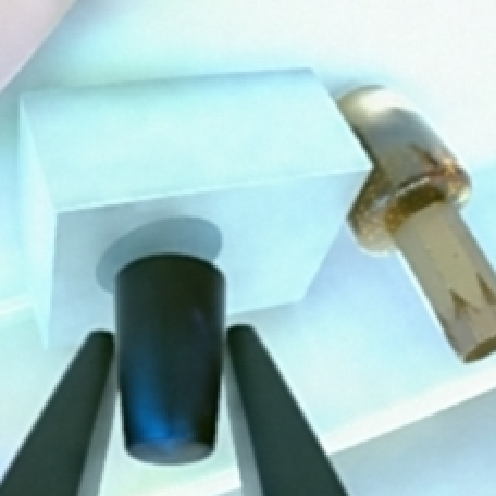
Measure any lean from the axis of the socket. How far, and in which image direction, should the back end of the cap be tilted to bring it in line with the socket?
17° to the right
